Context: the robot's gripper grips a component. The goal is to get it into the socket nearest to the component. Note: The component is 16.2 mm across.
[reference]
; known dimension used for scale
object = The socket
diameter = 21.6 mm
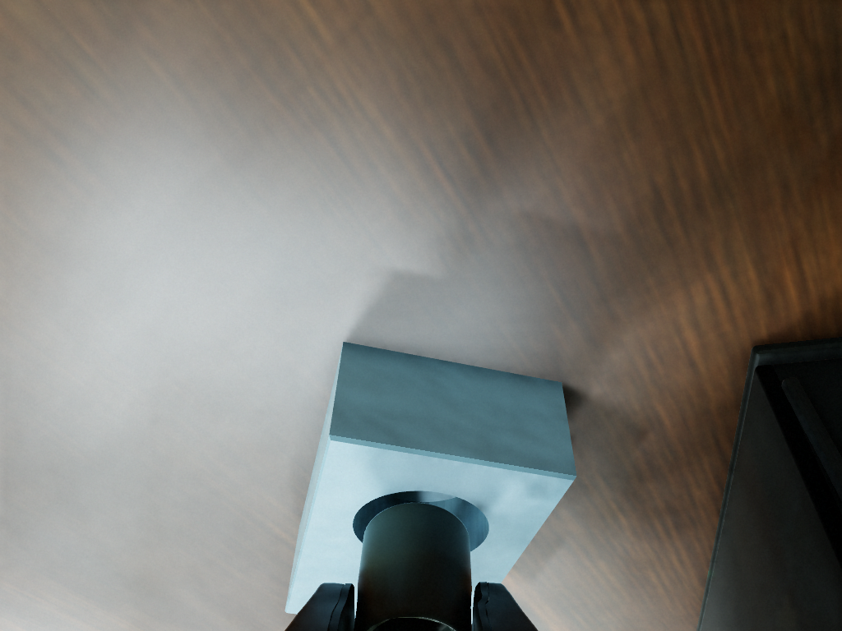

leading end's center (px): (416, 540)
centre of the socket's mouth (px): (420, 528)
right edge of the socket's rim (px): (489, 530)
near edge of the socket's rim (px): (422, 490)
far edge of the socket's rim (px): (419, 561)
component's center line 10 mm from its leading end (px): (414, 594)
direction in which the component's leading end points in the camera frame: [0.02, -0.47, 0.88]
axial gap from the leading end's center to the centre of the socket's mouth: 3.3 mm
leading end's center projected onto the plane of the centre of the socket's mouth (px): (417, 520)
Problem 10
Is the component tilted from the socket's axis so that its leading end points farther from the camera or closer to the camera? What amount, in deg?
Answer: 15° farther
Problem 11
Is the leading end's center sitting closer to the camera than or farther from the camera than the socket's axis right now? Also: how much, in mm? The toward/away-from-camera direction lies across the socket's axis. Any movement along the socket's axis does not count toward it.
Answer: 2.4 mm closer
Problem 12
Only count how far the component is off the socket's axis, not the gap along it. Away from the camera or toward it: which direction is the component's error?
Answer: Toward the camera.
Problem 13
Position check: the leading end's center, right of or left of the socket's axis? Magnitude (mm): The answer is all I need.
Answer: 0.6 mm left
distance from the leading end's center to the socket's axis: 2.5 mm
